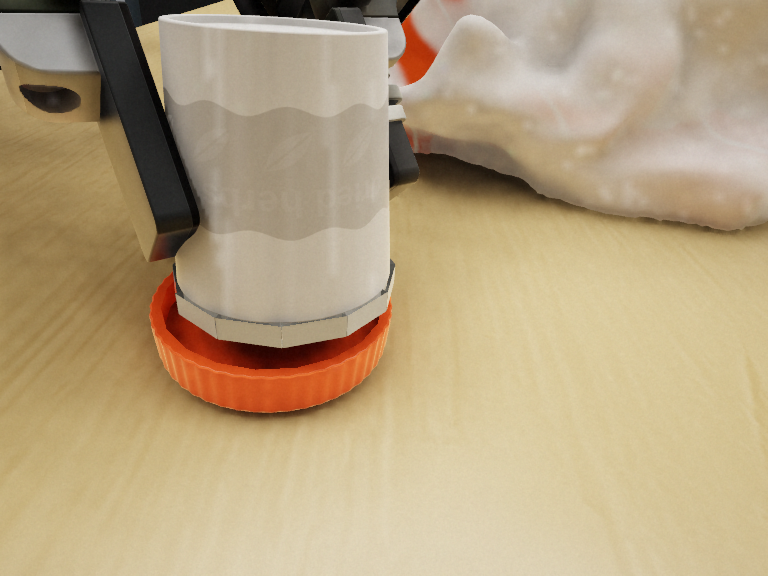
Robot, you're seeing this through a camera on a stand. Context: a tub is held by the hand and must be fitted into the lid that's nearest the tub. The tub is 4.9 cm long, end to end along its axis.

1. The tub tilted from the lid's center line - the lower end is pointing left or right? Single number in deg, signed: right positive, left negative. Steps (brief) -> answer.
Lower end at [287, 283]
30 mm back along its center line: [282, 141]
If it were straight, that would be at [286, 144]
The difference has a component of 4.3 px left
At about 5.6 px/mm, that's 4.3 / 5.6 = 0.8 mm
Its top leans asin(0.8 / 30) = 2° that way, so its lower end points right
=> +2
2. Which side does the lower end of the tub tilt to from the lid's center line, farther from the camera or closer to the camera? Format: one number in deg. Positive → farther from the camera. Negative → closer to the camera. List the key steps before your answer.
If it were straight, the tub would be seen about 57° from end-on
It's seen about 60° from end-on
Its top leans 60 - 57 = 3° farther from the camera, so its lower end points closer to the camera
=> -3
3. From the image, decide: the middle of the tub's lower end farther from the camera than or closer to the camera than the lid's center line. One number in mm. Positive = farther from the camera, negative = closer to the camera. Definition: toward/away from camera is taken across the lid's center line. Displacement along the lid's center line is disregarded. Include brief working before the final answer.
Lower end at [287, 283], lid at [276, 296]
Gap along the axis ≈ 4.9 mm
Pushed straight in, it lands at [288, 302]
Its miss has a component of 5.8 px closer to the camera
Scale that way ≈ 2.62 px/mm
Offset = 5.8 / 2.62 = 2.2 mm
=> -2.2
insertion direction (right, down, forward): [-0.10, 0.83, 0.55]
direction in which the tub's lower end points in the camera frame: [-0.06, 0.86, 0.50]
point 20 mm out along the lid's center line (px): [274, 214]
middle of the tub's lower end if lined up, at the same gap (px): [276, 277]
